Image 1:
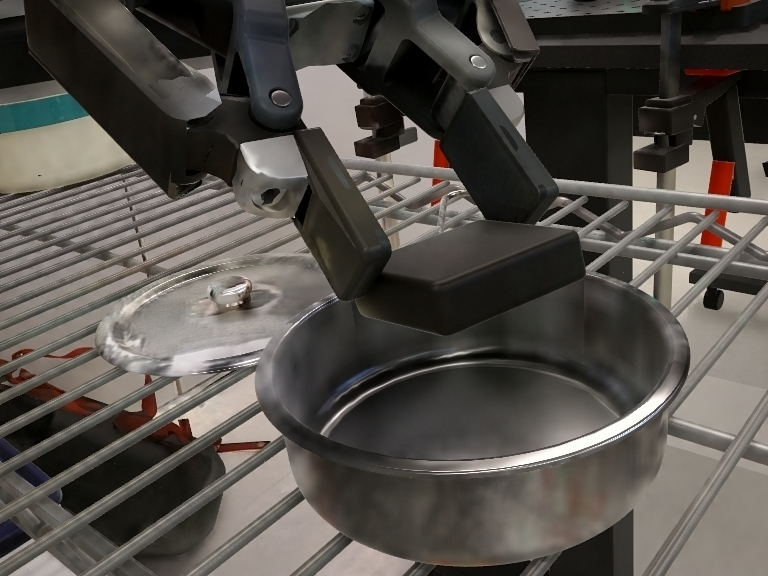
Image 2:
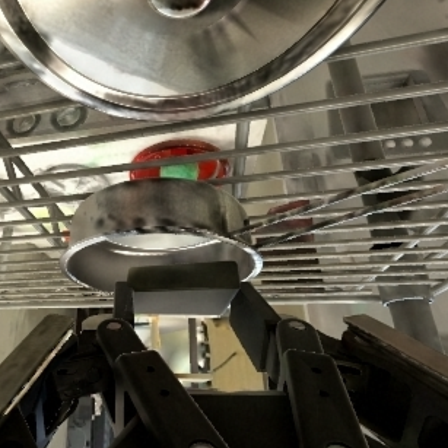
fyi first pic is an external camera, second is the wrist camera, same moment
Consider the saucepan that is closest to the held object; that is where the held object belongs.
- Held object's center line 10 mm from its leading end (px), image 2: (182, 295)
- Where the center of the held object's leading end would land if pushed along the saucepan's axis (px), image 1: (474, 314)
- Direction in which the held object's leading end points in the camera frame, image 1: [0.15, 0.94, 0.30]
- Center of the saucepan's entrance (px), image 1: (463, 339)
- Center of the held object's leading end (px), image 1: (473, 299)
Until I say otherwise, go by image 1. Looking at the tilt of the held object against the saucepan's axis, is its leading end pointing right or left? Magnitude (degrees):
2° right
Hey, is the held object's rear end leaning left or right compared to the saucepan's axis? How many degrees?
2° left
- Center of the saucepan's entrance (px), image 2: (157, 273)
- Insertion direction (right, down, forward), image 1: [0.12, 0.91, 0.40]
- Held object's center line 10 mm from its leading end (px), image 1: (468, 261)
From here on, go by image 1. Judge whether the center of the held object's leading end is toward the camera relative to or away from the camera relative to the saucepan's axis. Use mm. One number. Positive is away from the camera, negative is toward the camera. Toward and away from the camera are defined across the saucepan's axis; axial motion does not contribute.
12.7
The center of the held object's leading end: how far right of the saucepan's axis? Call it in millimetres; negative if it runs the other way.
3.1
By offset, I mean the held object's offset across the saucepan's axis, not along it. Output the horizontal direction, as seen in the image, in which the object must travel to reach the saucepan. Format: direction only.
left
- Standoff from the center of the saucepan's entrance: 4.1 mm
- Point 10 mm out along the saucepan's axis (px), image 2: (157, 292)
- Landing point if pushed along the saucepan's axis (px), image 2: (180, 268)
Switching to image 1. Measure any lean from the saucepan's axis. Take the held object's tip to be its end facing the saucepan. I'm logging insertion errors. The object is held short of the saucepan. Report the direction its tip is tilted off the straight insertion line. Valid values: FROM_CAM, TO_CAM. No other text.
TO_CAM
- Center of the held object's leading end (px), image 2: (180, 276)
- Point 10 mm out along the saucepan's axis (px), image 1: (460, 301)
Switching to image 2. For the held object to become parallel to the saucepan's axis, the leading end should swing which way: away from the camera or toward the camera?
Toward
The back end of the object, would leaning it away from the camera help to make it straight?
Yes
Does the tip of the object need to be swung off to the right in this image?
Yes.
